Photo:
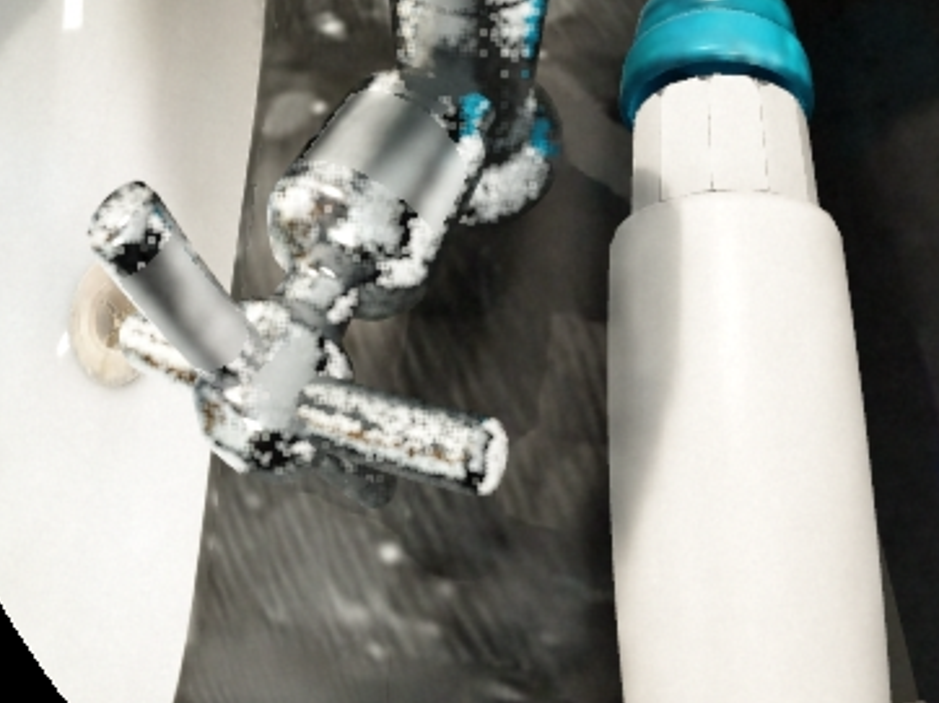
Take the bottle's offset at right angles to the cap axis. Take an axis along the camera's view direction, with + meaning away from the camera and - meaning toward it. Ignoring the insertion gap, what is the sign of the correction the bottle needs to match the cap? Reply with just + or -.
+
